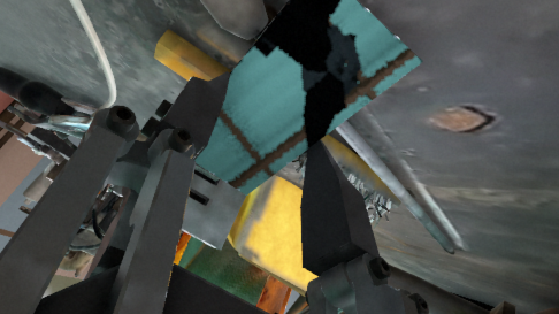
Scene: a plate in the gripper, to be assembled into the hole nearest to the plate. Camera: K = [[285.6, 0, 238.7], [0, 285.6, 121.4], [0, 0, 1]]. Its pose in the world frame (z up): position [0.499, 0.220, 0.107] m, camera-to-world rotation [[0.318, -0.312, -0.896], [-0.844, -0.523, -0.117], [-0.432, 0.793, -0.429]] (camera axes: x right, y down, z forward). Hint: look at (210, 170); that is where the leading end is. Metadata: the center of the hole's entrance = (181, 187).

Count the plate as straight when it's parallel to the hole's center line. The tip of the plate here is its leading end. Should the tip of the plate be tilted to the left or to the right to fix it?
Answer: The tip should be tilted to the right.
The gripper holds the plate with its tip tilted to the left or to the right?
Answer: The tip is tilted to the left.
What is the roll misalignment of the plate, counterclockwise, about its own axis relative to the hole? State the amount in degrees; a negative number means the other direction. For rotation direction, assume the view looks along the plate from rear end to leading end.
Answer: 1
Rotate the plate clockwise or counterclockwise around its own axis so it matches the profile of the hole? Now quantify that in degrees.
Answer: Clockwise, 1 degree
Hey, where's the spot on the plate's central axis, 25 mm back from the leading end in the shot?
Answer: (235, 146)
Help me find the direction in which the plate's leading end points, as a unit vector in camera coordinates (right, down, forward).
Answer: [-0.57, 0.59, 0.57]
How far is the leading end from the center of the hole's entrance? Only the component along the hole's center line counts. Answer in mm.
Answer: Can't tell exactly from nearly end-on: probably 93 to 121 mm. A look from the side would help.
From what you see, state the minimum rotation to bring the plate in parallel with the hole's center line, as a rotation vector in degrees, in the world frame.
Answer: [0, -28, 6]
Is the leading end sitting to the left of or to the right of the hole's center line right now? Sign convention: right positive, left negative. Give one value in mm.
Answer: 2
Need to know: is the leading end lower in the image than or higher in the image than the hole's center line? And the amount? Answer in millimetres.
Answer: Lower, 2 mm
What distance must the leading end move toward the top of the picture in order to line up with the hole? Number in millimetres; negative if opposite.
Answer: 2
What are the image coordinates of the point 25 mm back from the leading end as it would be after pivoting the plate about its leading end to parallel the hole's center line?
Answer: (222, 162)
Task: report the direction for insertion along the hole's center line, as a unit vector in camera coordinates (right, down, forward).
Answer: [-0.32, 0.31, 0.90]
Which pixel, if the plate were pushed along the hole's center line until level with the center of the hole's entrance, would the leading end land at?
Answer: (183, 189)
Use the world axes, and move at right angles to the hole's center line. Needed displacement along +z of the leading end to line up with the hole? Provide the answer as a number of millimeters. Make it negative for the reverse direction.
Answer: -1
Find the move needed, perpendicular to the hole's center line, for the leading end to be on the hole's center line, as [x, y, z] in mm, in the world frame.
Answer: [0.0, 2.5, -1.4]
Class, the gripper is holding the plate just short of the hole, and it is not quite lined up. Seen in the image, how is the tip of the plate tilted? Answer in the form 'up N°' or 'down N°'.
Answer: down 22°
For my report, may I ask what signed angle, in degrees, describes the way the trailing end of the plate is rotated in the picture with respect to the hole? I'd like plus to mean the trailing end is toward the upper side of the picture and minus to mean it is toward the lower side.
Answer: +22°
